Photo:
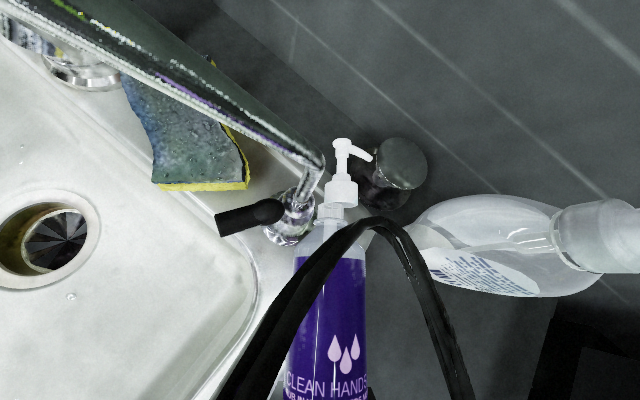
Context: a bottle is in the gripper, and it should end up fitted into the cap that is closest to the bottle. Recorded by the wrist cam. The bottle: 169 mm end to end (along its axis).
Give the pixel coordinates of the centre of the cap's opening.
[340, 204]

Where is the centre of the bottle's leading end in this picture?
[330, 206]

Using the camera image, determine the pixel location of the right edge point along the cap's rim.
[354, 205]

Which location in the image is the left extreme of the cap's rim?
[327, 204]

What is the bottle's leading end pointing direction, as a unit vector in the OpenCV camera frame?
[0.05, -0.95, 0.32]

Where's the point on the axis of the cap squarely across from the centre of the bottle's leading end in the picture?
[340, 207]

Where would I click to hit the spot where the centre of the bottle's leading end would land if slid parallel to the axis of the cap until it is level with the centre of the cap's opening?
[330, 203]

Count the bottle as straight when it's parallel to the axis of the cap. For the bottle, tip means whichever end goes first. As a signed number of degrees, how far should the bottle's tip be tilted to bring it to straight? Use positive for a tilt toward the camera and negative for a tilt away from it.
+5.7°

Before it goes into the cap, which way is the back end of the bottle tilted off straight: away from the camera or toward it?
The back end is tilted 5.7° toward the camera.

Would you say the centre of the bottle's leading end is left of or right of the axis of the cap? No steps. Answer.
Left

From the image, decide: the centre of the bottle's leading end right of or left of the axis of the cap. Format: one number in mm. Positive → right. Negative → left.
-7.3

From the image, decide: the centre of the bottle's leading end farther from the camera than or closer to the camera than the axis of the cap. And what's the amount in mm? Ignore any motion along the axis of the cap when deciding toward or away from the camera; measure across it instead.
Hard to tell from this view: probably between 12.0 mm closer and 3.0 mm farther. I'd look again from closer, or from another side.
